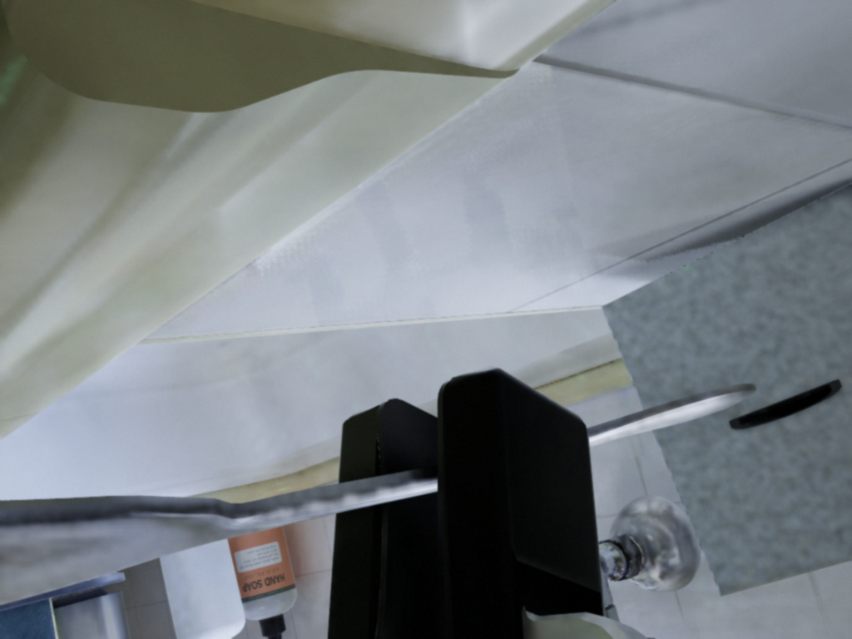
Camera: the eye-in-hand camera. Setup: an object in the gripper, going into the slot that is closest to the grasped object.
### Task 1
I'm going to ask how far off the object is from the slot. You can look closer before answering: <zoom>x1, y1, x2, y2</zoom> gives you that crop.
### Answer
<zoom>442, 130, 852, 540</zoom>
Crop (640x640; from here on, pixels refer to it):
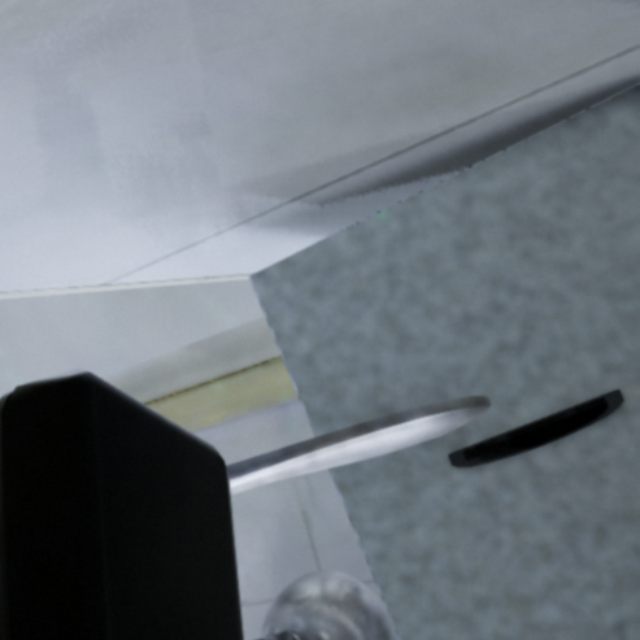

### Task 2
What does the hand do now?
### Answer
Shift the object 4 mm right and 3 mm down in the image. Then push it straight in.
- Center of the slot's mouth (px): (535, 434)
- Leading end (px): (441, 428)
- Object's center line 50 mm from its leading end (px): (280, 454)
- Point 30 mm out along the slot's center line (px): (475, 450)
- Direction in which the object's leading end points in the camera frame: [0.59, 0.02, 0.81]

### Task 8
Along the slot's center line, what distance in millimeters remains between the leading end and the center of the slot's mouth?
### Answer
Hard to tell from nearly end-on: probably 21 to 45 mm. A look from the side would settle it.
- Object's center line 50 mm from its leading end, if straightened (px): (285, 461)
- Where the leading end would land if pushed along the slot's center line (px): (510, 414)
